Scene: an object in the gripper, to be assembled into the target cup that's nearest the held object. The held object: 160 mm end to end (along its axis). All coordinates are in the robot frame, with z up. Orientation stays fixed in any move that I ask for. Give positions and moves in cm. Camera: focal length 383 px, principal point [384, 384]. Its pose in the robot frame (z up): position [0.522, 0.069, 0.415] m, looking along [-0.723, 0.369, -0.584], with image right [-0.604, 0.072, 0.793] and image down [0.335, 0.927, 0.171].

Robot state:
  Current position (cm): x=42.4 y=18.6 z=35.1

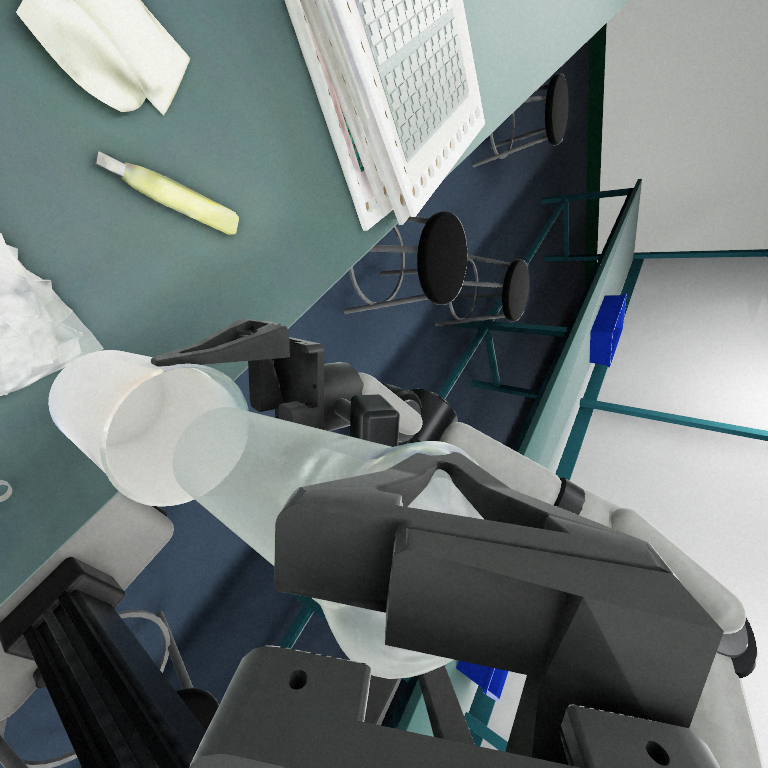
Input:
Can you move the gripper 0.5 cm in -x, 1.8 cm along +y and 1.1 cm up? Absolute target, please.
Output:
x=41.9 y=20.4 z=36.2
